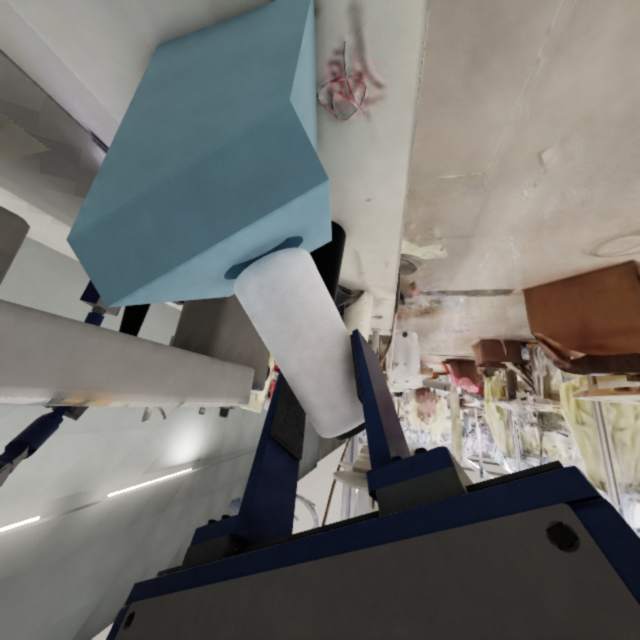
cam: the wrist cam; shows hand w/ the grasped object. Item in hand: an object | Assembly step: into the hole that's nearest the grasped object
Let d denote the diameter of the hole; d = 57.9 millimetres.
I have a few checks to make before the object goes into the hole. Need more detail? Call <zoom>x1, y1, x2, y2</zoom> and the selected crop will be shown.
<zoom>130, 190, 430, 490</zoom>
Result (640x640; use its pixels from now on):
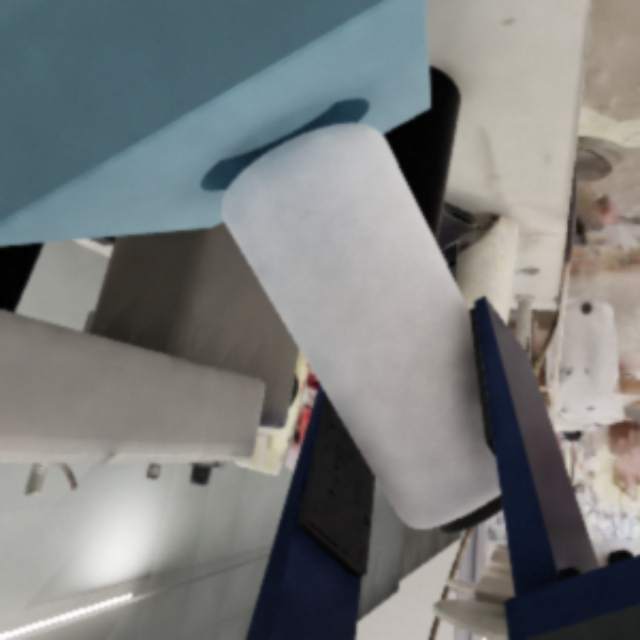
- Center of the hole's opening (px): [287, 147]
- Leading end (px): [301, 171]
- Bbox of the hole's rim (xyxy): [200, 98, 369, 191]
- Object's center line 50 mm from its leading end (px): [376, 310]
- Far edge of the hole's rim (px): [296, 162]
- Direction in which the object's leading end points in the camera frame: [-0.48, -0.87, 0.13]
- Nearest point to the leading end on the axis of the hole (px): [300, 171]
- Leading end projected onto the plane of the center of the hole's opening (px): [288, 147]
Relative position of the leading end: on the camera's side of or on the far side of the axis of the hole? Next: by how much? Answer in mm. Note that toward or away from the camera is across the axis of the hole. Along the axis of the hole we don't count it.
Can't tell exactly from this view: somewhere between 6 mm to the camera's side and 7 mm to the far side. A closer look or another angle would help.
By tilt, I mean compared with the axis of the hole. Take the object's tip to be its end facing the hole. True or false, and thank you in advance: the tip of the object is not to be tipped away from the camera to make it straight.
True
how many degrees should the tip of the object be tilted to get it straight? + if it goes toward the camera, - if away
+12.5°
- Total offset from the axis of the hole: 0 mm
